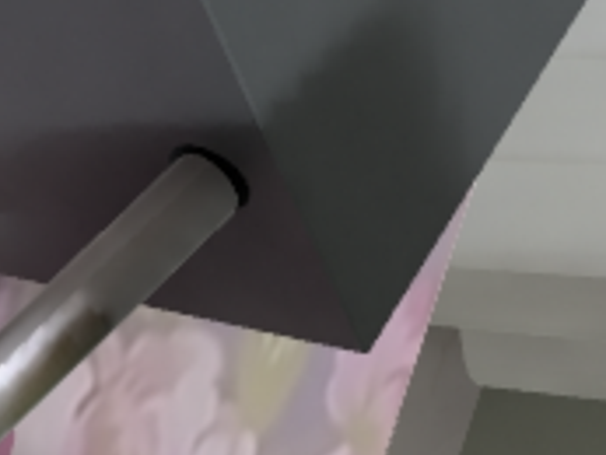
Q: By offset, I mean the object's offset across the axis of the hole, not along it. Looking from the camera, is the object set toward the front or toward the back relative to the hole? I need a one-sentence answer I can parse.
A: It is set toward the front.
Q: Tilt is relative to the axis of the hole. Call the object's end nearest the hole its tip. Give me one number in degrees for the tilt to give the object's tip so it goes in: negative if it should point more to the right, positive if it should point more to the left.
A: +10.6°
